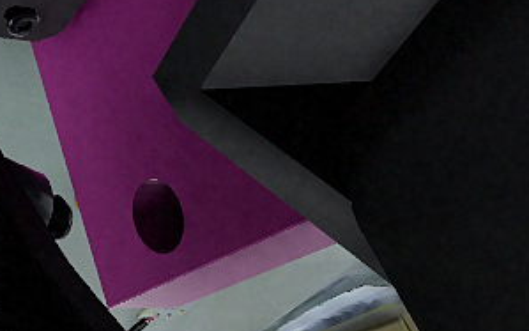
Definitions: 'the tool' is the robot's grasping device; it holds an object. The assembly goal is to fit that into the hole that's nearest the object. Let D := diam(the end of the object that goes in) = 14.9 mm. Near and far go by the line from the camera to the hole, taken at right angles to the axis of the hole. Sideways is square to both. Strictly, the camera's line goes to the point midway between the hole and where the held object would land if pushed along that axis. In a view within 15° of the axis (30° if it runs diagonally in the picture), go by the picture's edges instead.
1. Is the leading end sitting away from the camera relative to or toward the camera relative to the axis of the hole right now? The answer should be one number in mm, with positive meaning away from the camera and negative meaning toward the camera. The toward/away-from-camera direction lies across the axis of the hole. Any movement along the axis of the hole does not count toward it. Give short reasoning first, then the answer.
Leading end at [61, 221], hole at [157, 215]
Gap along the axis ≈ 28.4 mm
Pushed straight in, it lands at [158, 224]
Its miss has a component of 0.3 px toward the camera
Scale that way ≈ 3.21 px/mm
Offset = 0.3 / 3.21 = 0.1 mm
Answer: -0.1
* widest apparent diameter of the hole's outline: 76 px
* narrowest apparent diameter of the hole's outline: 50 px
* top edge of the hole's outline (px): [152, 178]
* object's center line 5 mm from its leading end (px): [43, 213]
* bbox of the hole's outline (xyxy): [132, 179, 183, 253]
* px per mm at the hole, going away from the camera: 3.2
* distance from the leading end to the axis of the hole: 1.9 mm
